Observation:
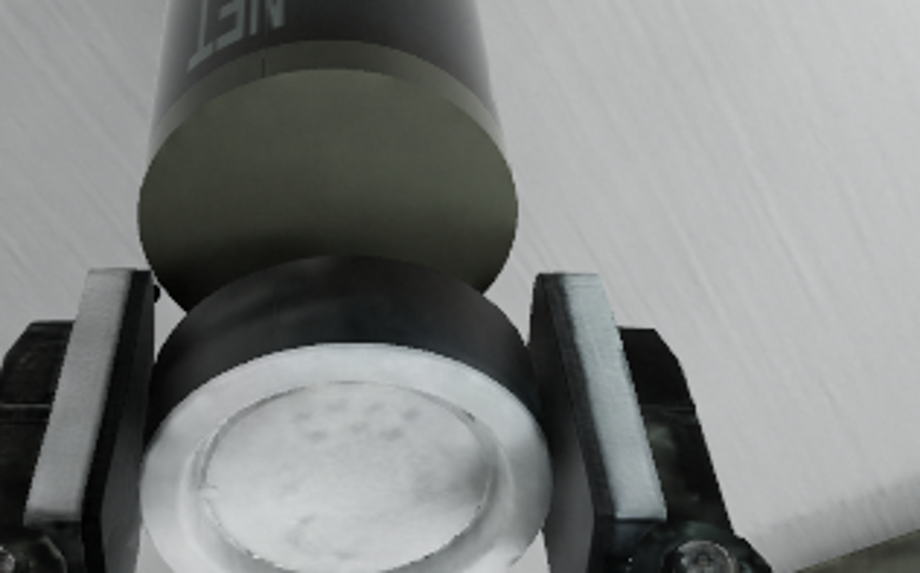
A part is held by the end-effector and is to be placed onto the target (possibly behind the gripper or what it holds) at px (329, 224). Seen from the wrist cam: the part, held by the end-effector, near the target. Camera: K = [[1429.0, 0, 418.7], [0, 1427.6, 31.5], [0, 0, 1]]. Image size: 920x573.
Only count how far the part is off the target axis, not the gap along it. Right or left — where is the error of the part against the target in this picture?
Right
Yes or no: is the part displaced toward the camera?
No
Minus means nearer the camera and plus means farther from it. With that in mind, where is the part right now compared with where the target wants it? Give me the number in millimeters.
+14.0 mm
